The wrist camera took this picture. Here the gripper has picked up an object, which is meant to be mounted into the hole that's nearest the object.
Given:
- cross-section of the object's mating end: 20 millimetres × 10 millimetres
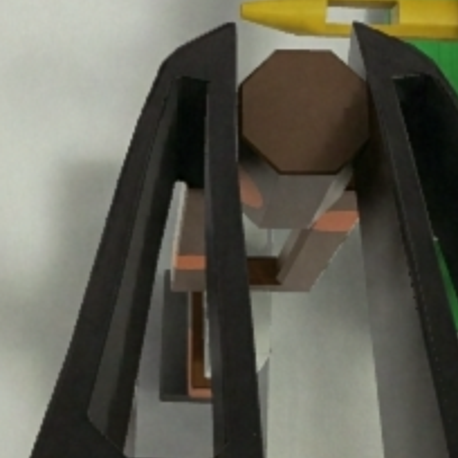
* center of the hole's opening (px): (201, 336)
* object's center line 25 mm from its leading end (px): (224, 320)
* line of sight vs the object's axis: 10°
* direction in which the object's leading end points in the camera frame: [-0.02, 0.34, 0.94]

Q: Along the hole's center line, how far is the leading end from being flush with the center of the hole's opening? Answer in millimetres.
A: Can't tell exactly when looking along the axis: probably 0 to 21 mm. A side view would settle it.
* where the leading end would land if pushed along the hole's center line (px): (210, 342)

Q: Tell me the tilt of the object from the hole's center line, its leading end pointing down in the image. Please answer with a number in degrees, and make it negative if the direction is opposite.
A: +10

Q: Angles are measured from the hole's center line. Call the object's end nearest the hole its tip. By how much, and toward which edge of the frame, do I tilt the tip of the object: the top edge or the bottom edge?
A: 10° toward the top edge

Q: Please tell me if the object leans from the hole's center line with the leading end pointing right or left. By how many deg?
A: 1° left

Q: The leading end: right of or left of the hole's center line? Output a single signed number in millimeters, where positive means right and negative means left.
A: +2

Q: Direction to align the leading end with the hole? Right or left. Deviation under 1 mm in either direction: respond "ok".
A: left

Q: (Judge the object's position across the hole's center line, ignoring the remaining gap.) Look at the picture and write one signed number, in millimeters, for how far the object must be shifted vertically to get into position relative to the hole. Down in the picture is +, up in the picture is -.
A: -1 mm
